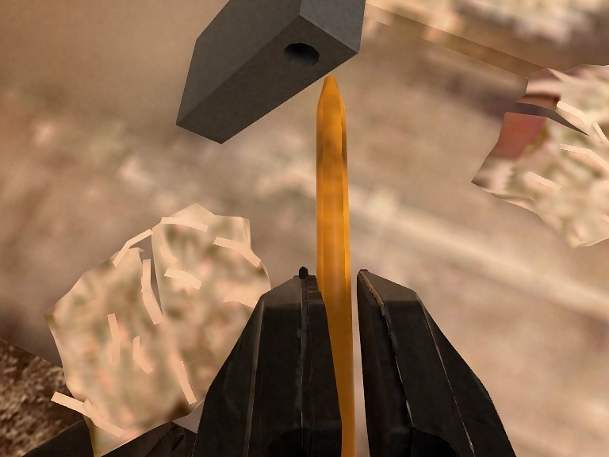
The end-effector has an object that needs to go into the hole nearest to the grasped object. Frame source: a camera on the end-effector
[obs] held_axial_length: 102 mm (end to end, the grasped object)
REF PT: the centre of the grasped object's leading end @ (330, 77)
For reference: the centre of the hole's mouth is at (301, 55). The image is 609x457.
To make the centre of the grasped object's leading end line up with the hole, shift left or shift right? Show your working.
Leading end at (330, 77), hole at (301, 55)
Gap along the axis ≈ 5.1 mm
Pushed straight in, it lands at (332, 61)
Its miss has a component of 31.5 px right
Scale that way ≈ 3.67 px/mm
Offset = 31.5 / 3.67 = 8.6 mm
=> Left

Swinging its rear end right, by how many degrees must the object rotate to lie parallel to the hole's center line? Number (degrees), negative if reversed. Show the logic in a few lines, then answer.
Leading end at (330, 77)
50 mm back along its center line: (333, 255)
If it were straight, that would be at (304, 255)
The difference has a component of 27.0 px right
At about 4.22 px/mm, that's 27.0 / 4.22 = 6.4 mm
Its rear end leans asin(6.4 / 50) = 7° that way, so its leading end points left
=> -7

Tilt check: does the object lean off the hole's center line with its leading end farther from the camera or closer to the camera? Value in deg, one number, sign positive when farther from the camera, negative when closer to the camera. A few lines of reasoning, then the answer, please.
Leading end at (330, 77)
50 mm back along its center line: (333, 255)
If it were straight, that would be at (304, 255)
The difference has a component of 3.2 px closer to the camera
At about 1.03 px/mm, that's 3.2 / 1.03 = 3.1 mm
Its rear end leans asin(3.1 / 50) = 4° that way, so its leading end points farther from the camera
=> +4
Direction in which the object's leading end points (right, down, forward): [0.01, -0.94, 0.34]
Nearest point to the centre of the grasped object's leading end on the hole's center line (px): (298, 71)
